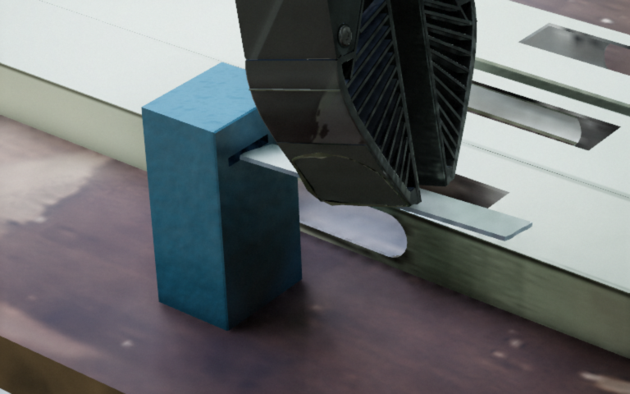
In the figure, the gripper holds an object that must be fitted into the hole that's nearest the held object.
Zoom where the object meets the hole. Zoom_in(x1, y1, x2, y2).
zoom_in(190, 90, 290, 190)
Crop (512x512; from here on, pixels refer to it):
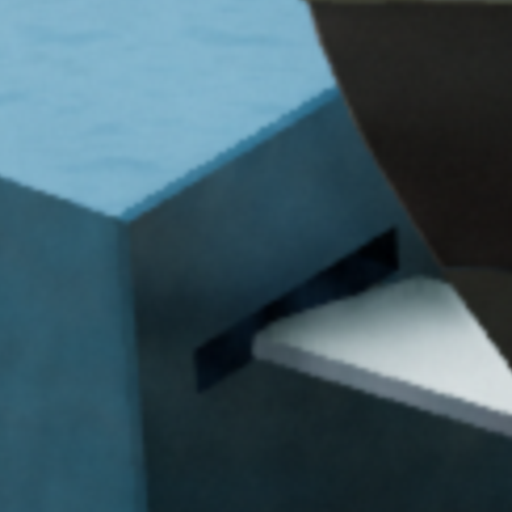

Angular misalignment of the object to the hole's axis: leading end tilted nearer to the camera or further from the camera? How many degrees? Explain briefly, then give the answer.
If it were straight, the object would be seen about 54° from end-on
It's seen about 58° from end-on
Its tail end leans 58 - 54 = 4° further from the camera, so its leading end points nearer to the camera
Final answer: 4° nearer

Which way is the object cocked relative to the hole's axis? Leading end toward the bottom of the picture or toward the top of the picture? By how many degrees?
2° down

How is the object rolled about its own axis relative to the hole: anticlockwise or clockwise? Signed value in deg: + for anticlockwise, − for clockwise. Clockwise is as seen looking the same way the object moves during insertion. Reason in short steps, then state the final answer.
Across its leading end, its midline runs from (327, 323) to (329, 301)
Matched to the hole, that would run from (328, 322) to (327, 302)
So it's rolled about 13° clockwise
Final answer: -13
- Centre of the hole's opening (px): (297, 309)
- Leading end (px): (328, 312)
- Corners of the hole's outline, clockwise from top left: (193, 349), (396, 224), (398, 269), (196, 395)
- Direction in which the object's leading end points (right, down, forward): [-0.83, -0.26, 0.50]
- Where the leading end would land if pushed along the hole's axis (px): (297, 301)
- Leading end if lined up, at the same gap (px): (328, 320)
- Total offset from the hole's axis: 0.4 mm
